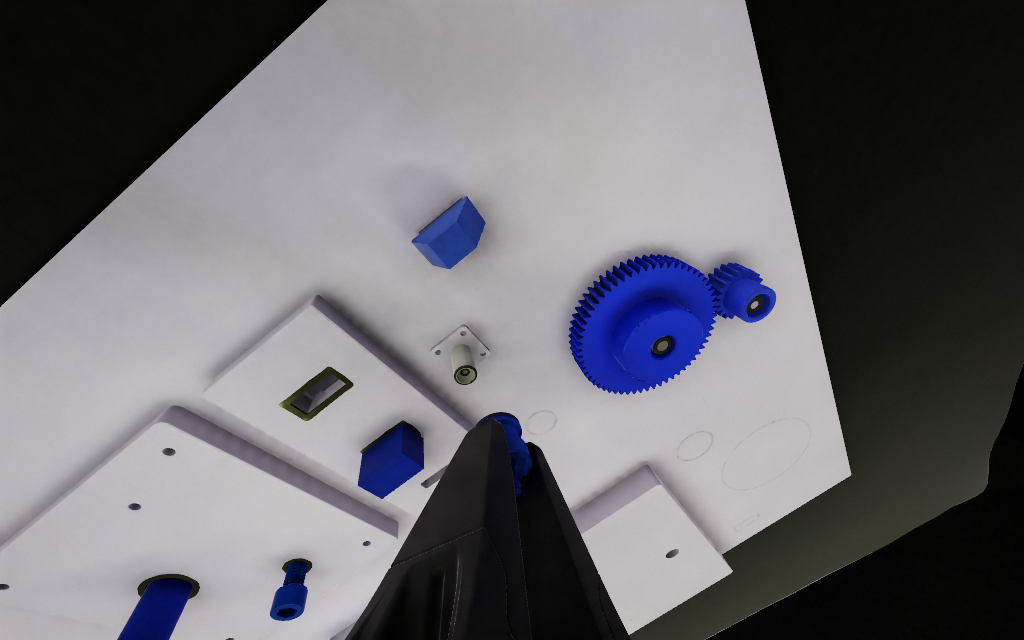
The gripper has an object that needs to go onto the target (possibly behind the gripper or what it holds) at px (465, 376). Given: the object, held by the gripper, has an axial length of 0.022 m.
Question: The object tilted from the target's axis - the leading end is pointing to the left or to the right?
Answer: Left

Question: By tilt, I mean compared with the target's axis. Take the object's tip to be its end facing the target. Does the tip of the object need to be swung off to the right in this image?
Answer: Yes.

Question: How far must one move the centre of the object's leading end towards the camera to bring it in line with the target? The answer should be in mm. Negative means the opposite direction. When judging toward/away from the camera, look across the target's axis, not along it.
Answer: 3.0

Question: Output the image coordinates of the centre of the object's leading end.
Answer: (496, 429)

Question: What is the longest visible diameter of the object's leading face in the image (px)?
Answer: 48 px

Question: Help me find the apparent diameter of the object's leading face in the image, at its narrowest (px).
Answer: 34 px

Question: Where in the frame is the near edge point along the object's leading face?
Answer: (492, 411)

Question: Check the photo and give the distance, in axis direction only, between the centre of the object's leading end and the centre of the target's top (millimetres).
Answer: 25.6 mm

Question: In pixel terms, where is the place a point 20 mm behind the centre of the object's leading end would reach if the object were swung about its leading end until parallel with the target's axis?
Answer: (511, 485)

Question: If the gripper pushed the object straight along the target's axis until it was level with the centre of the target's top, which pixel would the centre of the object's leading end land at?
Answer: (482, 378)

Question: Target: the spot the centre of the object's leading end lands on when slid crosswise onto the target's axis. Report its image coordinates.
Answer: (476, 427)
